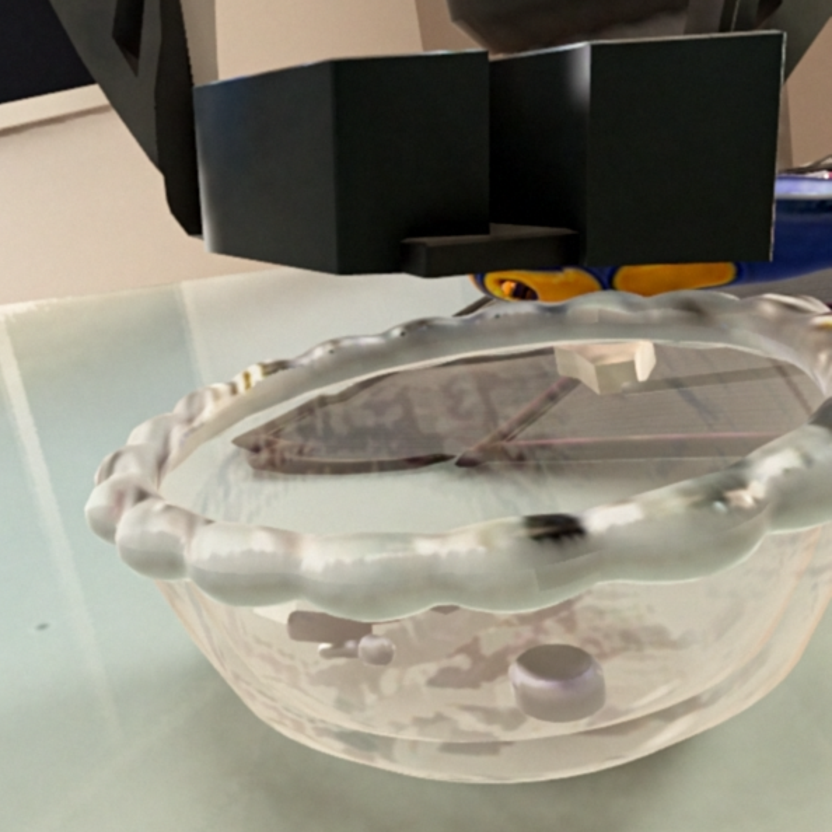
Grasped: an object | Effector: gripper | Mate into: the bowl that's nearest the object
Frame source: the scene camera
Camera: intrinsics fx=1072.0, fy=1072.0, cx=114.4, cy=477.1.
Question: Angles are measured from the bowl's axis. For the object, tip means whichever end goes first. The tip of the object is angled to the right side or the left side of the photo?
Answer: It is angled to the left side.
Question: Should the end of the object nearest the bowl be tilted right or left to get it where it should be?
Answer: right
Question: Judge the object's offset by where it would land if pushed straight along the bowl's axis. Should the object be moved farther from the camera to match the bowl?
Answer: Yes
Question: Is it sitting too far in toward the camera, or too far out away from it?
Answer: Too far in toward the camera
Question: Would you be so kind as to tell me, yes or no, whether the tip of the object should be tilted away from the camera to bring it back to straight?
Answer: Yes
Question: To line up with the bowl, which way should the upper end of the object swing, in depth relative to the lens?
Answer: Toward the lens
